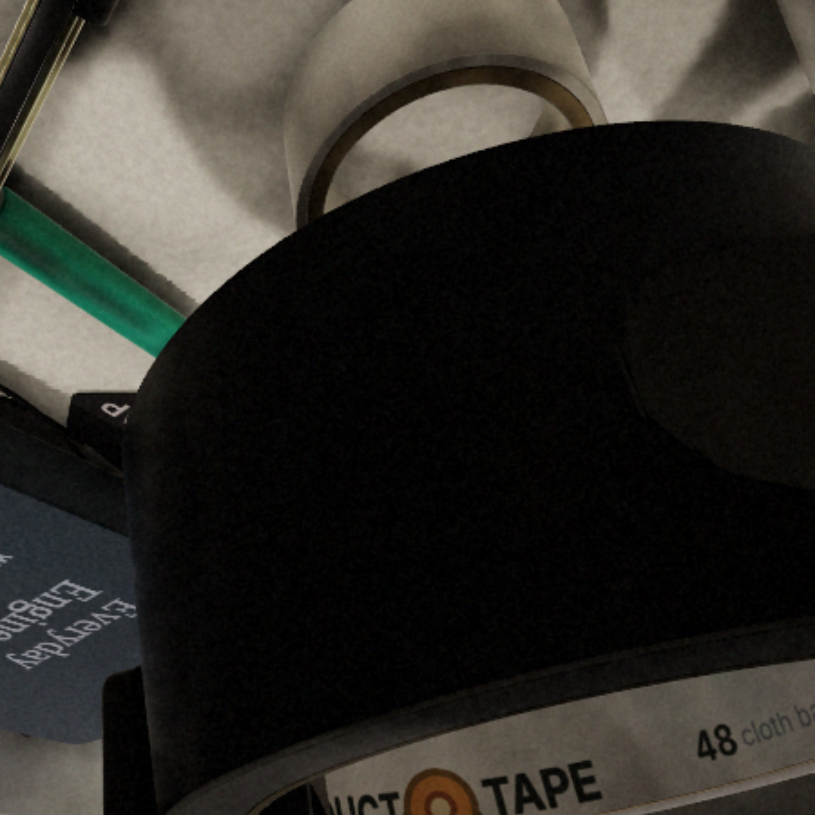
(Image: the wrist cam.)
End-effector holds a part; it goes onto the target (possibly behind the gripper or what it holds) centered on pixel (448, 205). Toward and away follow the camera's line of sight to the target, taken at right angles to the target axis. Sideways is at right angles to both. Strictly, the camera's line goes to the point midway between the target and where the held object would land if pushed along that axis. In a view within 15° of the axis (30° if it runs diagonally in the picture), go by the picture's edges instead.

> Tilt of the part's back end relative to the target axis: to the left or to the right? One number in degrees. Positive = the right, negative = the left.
3
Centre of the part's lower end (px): [475, 424]

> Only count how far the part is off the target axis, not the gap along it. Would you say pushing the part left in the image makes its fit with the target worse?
Yes
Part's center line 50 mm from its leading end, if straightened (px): [559, 784]
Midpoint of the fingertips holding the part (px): [209, 686]
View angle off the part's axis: 60 degrees
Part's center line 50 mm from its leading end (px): [585, 785]
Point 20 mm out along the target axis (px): [473, 301]
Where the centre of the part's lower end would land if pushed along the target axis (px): [427, 216]
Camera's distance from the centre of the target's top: 15.5 cm

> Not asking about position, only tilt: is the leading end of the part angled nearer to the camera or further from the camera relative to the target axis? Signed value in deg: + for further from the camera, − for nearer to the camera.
-4

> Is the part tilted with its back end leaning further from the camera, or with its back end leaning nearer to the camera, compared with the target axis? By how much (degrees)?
Further, 4 degrees

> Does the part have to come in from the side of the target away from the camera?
Yes

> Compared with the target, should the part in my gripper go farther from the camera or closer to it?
It should go closer to the camera.
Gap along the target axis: 40.3 mm
